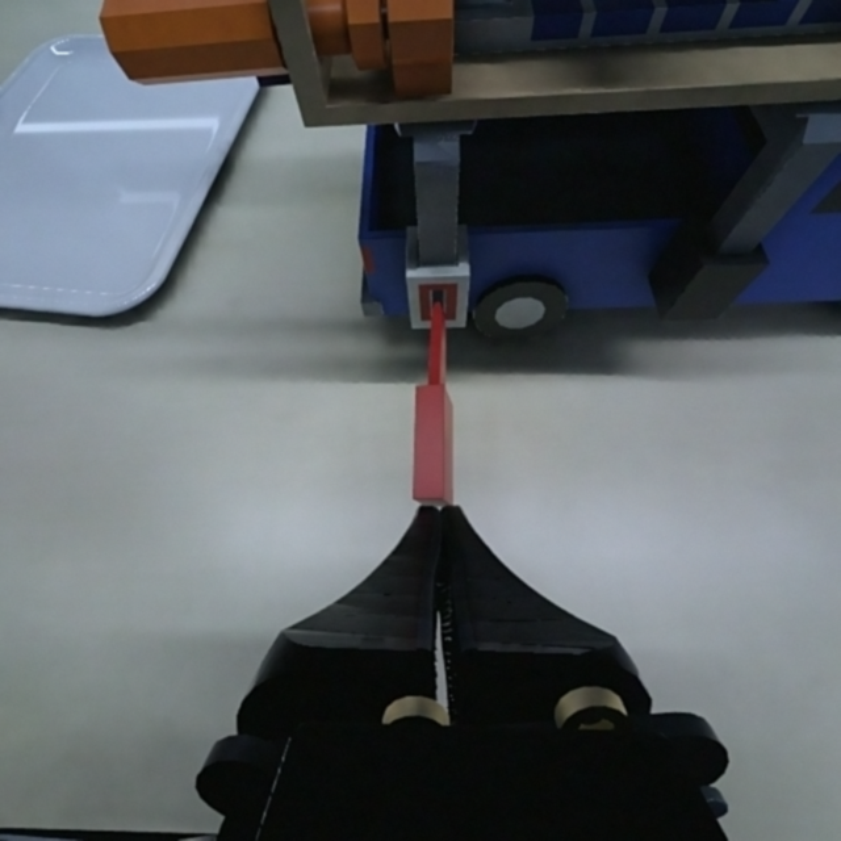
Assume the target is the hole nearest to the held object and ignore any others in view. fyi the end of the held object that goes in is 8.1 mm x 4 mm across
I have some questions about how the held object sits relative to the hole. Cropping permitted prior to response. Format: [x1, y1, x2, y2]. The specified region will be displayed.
[390, 240, 530, 380]
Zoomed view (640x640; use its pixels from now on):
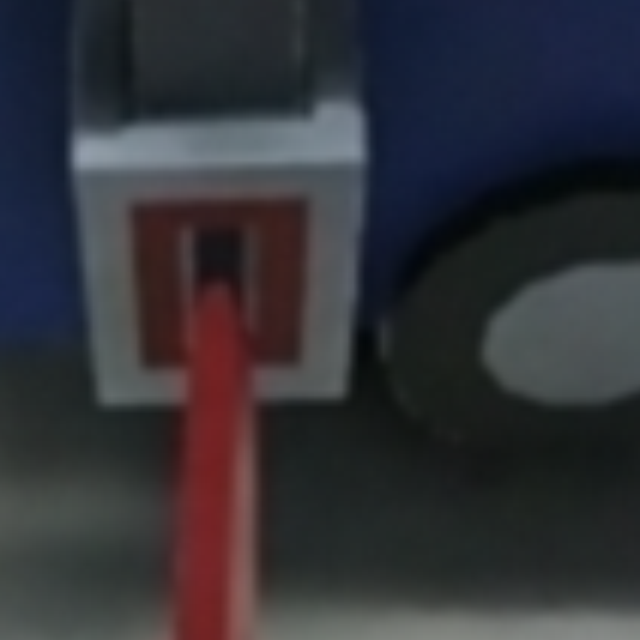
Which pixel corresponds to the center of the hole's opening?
[220, 287]
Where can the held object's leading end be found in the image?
[223, 304]
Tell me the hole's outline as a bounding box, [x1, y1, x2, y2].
[188, 231, 252, 338]
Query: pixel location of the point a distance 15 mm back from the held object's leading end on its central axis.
[221, 470]
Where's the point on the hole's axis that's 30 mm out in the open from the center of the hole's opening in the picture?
[225, 608]
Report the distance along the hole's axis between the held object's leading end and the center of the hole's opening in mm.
3.8 mm
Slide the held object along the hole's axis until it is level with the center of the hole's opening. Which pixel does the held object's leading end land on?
[222, 266]
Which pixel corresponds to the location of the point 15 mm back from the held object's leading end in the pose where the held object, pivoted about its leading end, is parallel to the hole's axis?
[226, 463]
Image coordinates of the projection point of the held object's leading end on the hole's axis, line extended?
[220, 324]
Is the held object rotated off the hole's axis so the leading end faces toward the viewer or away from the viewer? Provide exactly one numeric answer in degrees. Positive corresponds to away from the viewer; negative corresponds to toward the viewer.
-4
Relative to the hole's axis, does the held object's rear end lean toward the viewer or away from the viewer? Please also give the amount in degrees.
4° away
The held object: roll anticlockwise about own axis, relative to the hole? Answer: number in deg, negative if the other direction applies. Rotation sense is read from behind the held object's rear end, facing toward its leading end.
11
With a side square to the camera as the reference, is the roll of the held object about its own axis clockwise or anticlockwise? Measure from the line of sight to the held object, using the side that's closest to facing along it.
anticlockwise
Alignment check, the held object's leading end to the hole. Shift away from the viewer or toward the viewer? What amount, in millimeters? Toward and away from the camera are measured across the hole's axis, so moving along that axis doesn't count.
2.6 mm away
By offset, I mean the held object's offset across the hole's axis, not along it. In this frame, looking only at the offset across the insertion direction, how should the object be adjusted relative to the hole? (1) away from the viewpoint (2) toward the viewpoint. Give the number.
1
